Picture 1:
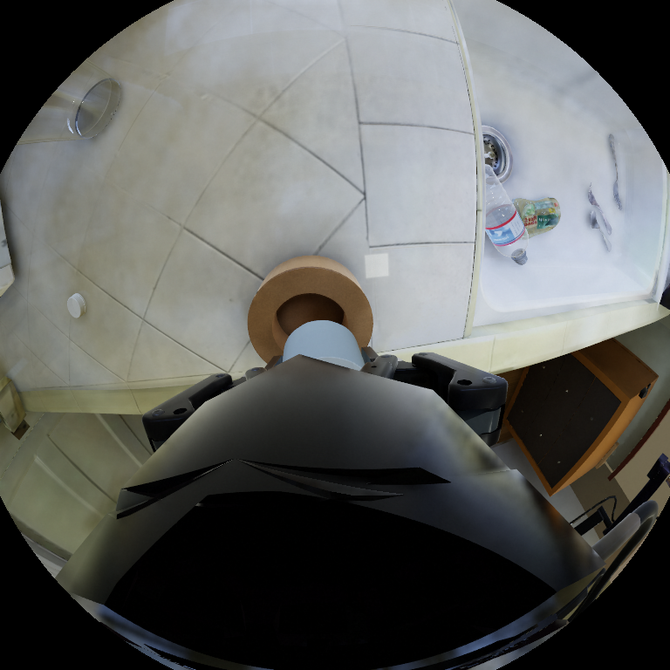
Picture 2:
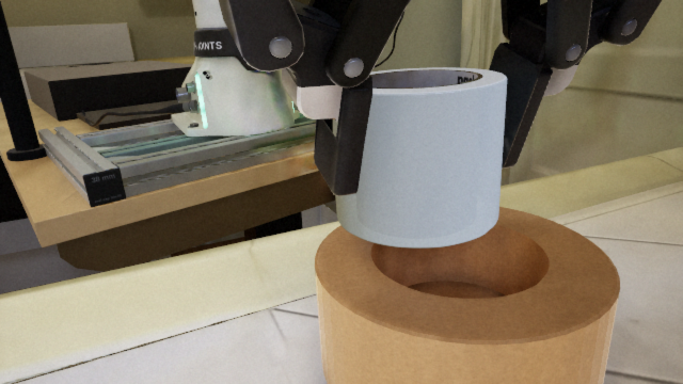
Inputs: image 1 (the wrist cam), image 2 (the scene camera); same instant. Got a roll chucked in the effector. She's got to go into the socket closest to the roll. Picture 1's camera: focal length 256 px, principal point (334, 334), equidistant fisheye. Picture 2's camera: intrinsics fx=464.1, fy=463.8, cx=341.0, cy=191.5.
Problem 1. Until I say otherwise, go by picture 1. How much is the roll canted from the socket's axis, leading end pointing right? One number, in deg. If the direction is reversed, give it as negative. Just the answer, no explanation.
-1
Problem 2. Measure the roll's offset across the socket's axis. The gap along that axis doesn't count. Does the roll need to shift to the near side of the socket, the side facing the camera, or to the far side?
near
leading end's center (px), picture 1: (321, 353)
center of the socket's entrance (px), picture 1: (310, 329)
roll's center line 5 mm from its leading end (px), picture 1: (321, 357)
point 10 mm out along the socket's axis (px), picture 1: (310, 335)
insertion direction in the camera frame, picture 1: [-0.08, -0.49, 0.87]
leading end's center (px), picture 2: (415, 212)
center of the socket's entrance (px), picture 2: (456, 251)
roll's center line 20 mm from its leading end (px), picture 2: (415, 159)
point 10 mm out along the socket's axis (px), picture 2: (457, 224)
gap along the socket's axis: 10 mm
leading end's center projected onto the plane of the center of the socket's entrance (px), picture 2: (415, 236)
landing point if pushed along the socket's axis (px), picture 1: (320, 346)
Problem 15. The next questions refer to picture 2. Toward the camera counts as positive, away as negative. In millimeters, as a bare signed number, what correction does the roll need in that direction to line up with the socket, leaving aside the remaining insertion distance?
10
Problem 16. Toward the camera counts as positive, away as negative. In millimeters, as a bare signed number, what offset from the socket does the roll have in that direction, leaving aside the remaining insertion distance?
-10
